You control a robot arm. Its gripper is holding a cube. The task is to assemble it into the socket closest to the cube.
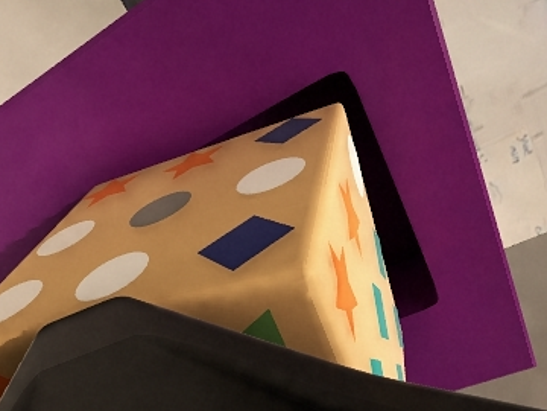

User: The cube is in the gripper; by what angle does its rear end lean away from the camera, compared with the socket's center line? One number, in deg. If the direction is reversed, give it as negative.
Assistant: 1.3
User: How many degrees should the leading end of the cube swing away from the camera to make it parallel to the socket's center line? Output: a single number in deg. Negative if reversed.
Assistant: 1.3
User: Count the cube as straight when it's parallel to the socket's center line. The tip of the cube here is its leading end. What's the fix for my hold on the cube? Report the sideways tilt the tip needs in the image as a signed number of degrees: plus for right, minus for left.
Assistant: -4.7°
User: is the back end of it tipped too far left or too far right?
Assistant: left
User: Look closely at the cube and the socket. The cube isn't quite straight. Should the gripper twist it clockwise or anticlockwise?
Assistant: anticlockwise
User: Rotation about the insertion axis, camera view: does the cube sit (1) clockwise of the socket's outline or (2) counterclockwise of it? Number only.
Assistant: 1
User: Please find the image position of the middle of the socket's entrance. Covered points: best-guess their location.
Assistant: x=279, y=256
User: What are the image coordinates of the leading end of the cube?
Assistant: x=257, y=261
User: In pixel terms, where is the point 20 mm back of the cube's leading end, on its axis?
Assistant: x=241, y=313
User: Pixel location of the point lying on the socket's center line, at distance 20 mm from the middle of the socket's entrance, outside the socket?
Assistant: x=274, y=306
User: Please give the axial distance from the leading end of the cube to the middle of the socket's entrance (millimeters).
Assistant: 2.7 mm
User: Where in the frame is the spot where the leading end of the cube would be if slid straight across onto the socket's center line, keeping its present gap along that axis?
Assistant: x=278, y=262
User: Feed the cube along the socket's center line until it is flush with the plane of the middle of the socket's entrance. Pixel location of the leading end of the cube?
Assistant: x=257, y=255
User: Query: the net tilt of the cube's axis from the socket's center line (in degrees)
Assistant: 4.8°
